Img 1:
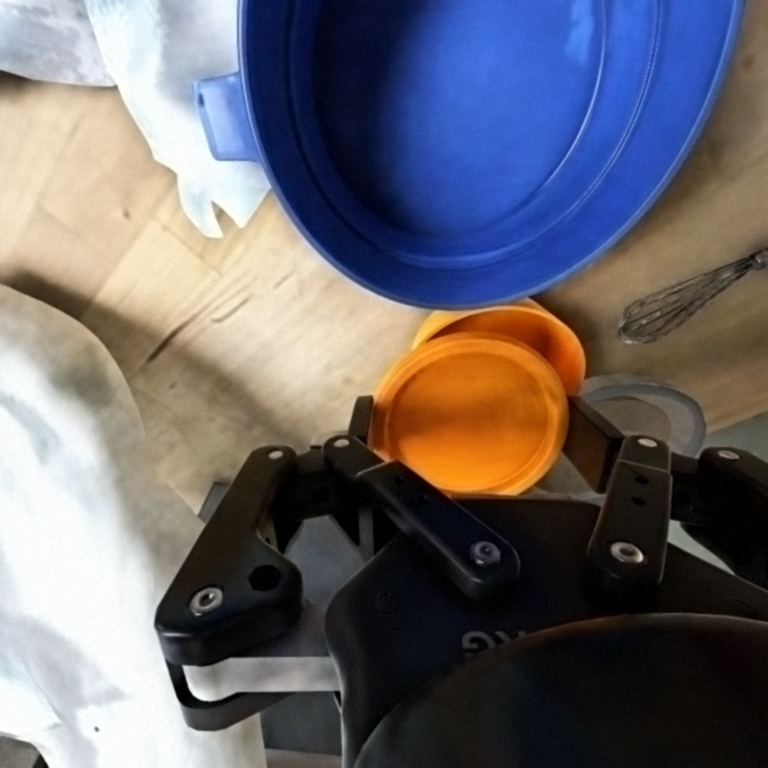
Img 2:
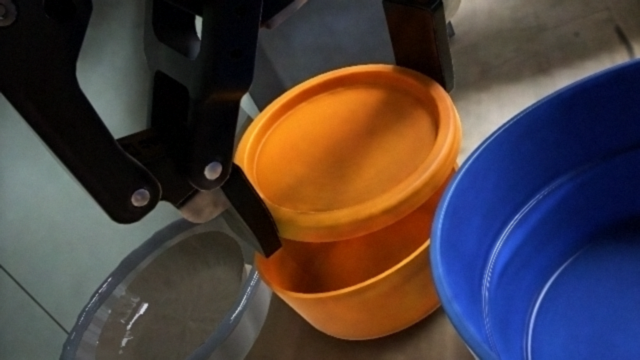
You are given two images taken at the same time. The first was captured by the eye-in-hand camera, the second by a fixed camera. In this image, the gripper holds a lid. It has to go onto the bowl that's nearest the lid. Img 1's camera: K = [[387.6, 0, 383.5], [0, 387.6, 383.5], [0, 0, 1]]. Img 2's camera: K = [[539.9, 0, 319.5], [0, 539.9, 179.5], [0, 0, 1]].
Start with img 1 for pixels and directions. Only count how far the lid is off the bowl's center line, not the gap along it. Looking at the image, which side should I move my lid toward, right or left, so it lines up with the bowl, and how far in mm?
Right, 13.3 mm
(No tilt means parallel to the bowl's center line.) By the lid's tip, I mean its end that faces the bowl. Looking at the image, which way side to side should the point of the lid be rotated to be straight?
Right
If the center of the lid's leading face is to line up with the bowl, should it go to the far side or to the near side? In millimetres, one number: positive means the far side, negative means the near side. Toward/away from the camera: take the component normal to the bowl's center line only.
-4.2
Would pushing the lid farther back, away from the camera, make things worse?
Yes
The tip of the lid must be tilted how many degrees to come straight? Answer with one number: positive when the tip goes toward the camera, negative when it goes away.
+14.9°
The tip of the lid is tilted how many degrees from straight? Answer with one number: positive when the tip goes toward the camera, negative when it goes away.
-14.9°
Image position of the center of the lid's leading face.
(466, 424)
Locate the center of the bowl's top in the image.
(491, 384)
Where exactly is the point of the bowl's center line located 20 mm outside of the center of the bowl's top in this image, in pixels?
(500, 417)
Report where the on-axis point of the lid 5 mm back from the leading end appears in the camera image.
(468, 430)
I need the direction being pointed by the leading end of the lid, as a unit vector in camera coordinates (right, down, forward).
[0.03, -0.39, 0.92]
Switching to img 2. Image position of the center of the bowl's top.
(352, 210)
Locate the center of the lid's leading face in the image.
(343, 148)
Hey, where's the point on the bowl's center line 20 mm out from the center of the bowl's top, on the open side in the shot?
(327, 163)
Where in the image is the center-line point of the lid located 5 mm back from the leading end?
(339, 137)
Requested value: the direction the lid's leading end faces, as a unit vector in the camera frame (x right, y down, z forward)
[0.29, 0.67, 0.68]
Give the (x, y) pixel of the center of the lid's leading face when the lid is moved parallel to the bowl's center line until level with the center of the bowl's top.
(362, 184)
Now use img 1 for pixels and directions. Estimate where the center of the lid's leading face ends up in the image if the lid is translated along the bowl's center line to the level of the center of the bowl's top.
(462, 398)
